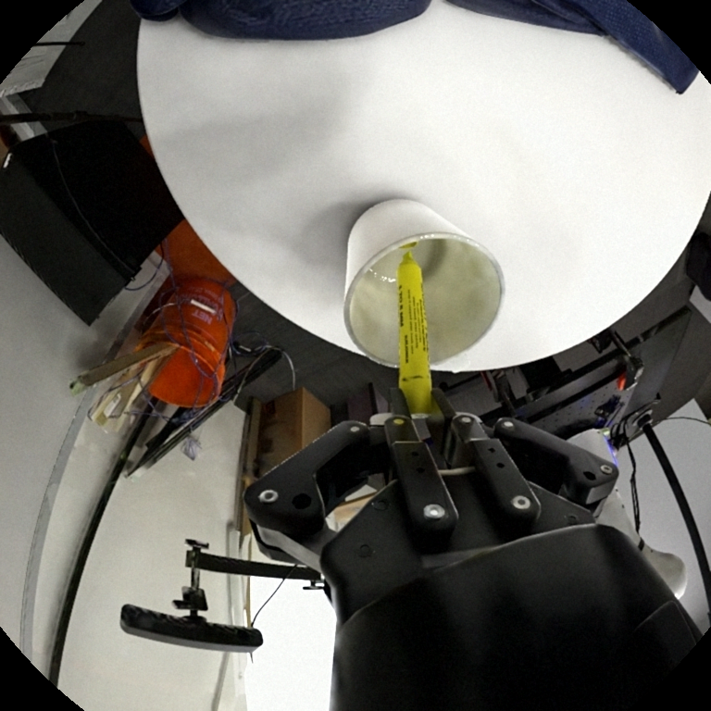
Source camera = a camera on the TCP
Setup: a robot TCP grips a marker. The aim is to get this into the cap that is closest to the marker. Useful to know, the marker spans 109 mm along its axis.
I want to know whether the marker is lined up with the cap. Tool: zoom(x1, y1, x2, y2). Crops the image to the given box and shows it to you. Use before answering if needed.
zoom(360, 200, 460, 300)
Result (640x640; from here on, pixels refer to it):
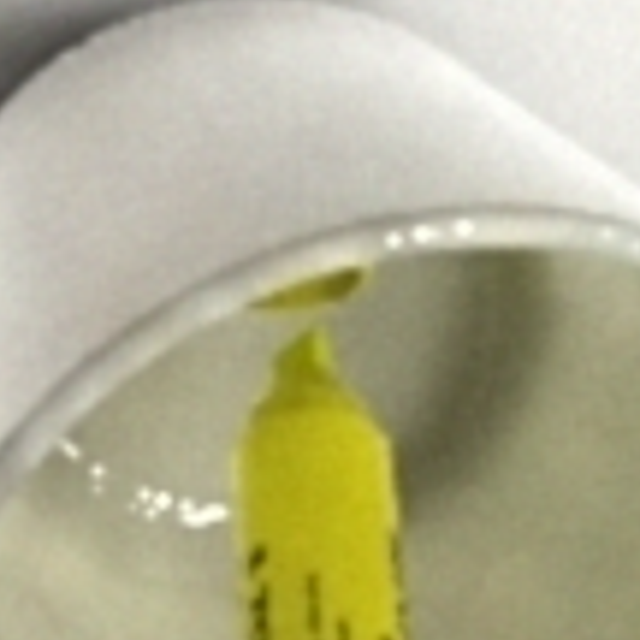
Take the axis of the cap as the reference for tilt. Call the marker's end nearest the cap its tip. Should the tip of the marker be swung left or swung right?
It should be swung left.
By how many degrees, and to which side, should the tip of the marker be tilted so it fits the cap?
4° to the left
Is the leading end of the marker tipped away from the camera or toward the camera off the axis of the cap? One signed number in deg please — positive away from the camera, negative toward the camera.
14
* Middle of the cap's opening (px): (296, 281)
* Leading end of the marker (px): (304, 330)
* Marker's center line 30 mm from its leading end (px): (324, 569)
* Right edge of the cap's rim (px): (365, 270)
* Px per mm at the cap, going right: 9.4
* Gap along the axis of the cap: 4.9 mm
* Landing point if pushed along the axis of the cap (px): (297, 289)
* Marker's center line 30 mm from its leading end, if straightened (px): (349, 596)
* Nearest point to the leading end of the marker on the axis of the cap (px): (304, 322)
